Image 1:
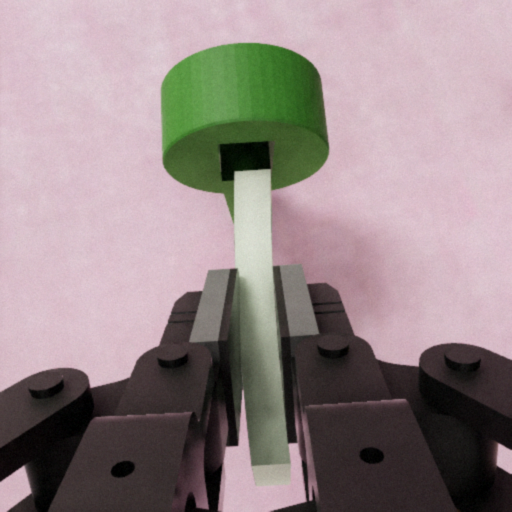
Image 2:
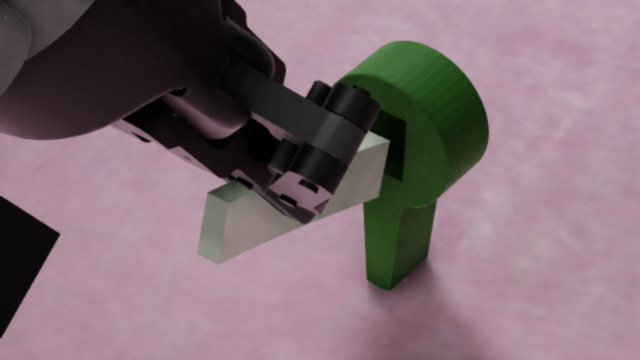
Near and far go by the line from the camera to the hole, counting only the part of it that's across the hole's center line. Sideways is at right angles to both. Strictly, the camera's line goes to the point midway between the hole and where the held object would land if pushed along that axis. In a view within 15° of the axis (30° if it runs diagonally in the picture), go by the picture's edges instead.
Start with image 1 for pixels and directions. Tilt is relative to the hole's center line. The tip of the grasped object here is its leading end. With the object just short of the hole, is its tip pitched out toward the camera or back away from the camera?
Back away from the camera
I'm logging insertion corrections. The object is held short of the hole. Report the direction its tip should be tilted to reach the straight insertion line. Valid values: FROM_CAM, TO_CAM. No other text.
TO_CAM
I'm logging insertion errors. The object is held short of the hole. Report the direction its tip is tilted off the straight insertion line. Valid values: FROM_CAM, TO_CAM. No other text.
FROM_CAM
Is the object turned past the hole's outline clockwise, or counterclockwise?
counterclockwise
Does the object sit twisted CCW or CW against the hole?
It sits twisted 2.2° CCW.
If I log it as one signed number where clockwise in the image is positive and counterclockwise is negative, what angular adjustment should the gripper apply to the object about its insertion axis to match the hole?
2.2°
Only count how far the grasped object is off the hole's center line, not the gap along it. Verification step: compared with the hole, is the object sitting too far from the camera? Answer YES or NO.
YES
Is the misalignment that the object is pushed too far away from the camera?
Yes
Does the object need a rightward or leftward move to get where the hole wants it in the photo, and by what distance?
Leftward, 1.5 mm
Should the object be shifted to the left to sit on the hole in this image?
Yes
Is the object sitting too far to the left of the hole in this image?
No
